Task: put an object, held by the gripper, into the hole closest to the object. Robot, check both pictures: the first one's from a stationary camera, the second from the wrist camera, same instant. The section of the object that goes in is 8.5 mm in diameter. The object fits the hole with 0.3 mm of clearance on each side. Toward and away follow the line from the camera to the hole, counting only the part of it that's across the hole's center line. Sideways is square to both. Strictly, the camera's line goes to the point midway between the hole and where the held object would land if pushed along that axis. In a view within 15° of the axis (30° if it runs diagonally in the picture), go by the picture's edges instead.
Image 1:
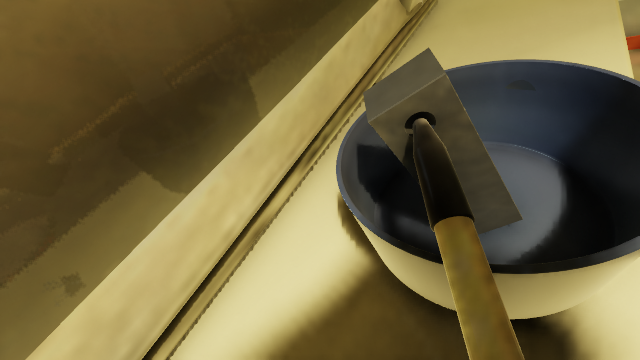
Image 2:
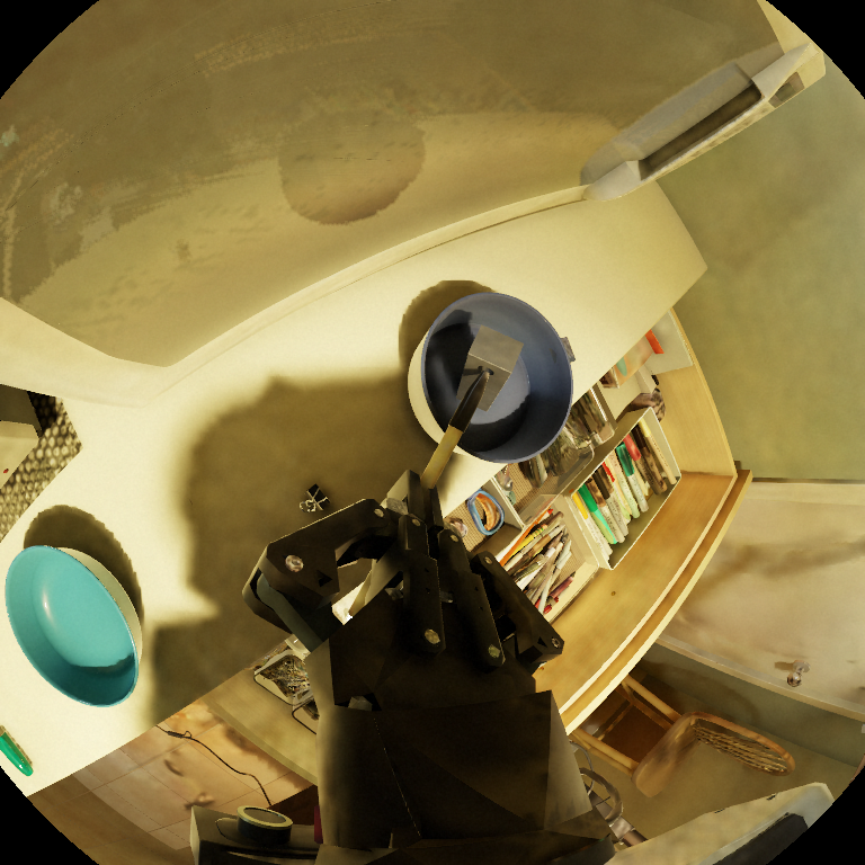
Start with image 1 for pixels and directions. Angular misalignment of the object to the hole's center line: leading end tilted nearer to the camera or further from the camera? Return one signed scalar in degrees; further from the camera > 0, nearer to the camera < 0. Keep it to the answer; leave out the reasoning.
-7
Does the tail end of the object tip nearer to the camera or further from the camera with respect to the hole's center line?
Further
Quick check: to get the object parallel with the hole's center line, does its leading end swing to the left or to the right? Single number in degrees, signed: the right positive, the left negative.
-2
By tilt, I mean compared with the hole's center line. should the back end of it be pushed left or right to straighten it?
right
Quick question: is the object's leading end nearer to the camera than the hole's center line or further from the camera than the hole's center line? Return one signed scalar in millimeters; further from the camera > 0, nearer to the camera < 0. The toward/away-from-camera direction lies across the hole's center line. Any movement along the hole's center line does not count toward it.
-1.8
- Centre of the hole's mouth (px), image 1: x=420, y=124
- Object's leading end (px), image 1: x=419, y=123
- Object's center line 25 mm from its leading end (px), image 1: x=442, y=192
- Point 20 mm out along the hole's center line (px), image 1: x=437, y=169
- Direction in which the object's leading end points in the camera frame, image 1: [0.00, -0.79, 0.62]
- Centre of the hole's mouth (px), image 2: x=486, y=370
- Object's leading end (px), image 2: x=486, y=372
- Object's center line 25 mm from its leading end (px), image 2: x=464, y=413
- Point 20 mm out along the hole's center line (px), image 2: x=471, y=403
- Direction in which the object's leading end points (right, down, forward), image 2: [0.47, -0.88, 0.07]
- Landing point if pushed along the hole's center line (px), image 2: x=487, y=369
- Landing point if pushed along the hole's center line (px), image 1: x=418, y=120
